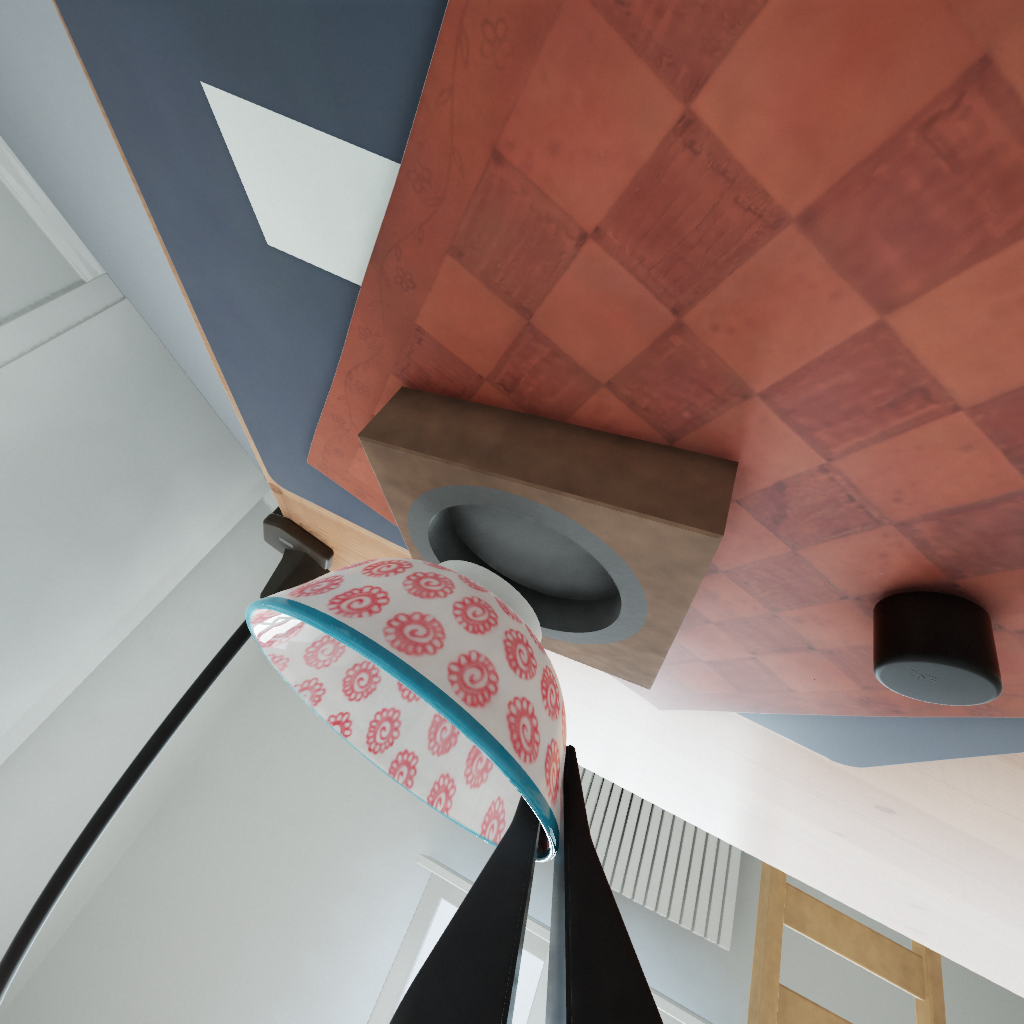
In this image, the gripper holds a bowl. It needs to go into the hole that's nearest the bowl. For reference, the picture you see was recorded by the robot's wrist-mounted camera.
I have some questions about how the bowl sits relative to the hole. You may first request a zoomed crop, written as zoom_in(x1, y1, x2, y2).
zoom_in(340, 400, 720, 780)
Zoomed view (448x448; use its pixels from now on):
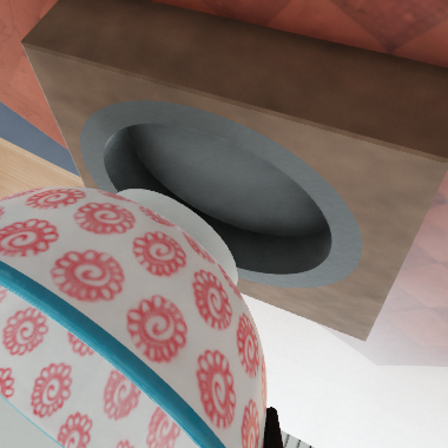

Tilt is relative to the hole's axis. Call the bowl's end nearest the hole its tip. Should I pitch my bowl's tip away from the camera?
No.

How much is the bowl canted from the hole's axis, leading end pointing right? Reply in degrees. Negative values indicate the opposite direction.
8

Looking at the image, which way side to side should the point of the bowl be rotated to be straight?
Left

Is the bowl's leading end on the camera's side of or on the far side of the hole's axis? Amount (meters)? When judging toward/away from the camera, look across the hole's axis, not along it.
0.0042 m to the far side

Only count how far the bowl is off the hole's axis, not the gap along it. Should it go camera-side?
Yes.
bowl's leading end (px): (172, 243)
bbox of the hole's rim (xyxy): [103, 123, 331, 274]
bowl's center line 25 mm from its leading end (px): (129, 302)
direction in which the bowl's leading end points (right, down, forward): [0.50, -0.59, 0.63]
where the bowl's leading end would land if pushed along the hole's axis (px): (193, 204)
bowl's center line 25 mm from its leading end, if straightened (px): (138, 311)
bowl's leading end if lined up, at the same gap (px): (191, 247)
